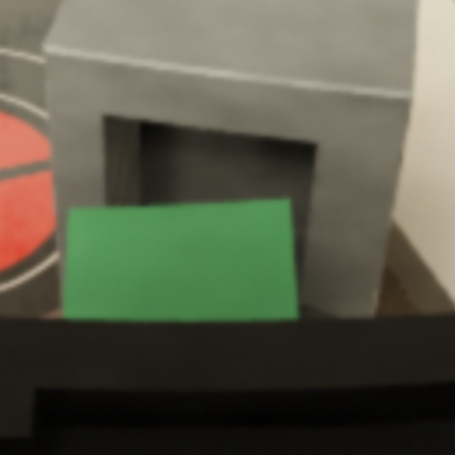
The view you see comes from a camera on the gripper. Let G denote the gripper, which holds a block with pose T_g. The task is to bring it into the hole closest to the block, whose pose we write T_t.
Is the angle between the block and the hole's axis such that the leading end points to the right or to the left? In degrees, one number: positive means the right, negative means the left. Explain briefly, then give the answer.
Leading end at (192, 279)
10 mm back along its center line: (193, 347)
If it were straight, that would be at (177, 337)
The difference has a component of 17.0 px to the right
At about 7.99 px/mm, that's 17.0 / 7.99 = 2.1 mm
Its rear end leans asin(2.1 / 10) = 12° that way, so its leading end points to the left
Final answer: -12
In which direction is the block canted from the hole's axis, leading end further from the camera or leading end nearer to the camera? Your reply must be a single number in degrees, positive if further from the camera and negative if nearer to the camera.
-11
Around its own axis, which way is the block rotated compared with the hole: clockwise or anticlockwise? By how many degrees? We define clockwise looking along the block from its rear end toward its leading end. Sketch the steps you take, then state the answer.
Across its leading end, its midline runs from (92, 283) to (293, 274)
Matched to the hole, that would run from (91, 279) to (293, 278)
So it's rolled about 5° anticlockwise
Final answer: 5° anticlockwise
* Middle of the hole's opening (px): (204, 233)
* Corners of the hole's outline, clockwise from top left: (102, 113), (317, 142), (294, 335), (109, 307)
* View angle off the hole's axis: 48°
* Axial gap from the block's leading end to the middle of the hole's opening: 8.8 mm
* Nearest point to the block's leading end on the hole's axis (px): (193, 281)
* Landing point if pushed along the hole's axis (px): (203, 232)
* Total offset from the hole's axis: 0.3 mm
